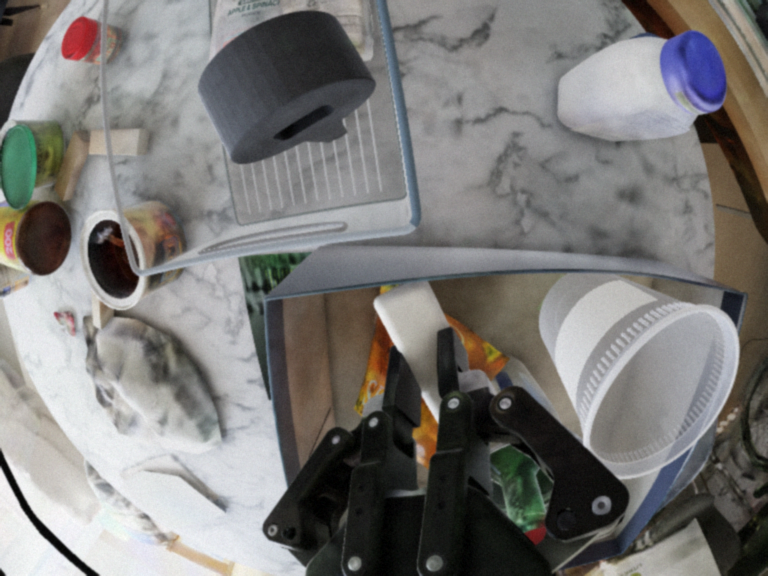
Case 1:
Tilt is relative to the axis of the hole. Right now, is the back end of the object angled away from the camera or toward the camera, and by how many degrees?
Toward the camera, 4 degrees
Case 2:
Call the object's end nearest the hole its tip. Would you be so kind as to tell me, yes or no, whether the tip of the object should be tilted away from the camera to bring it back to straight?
No
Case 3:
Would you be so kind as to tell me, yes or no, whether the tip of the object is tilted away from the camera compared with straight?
Yes
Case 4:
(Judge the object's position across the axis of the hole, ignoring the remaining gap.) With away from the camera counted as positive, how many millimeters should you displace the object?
18.7 mm
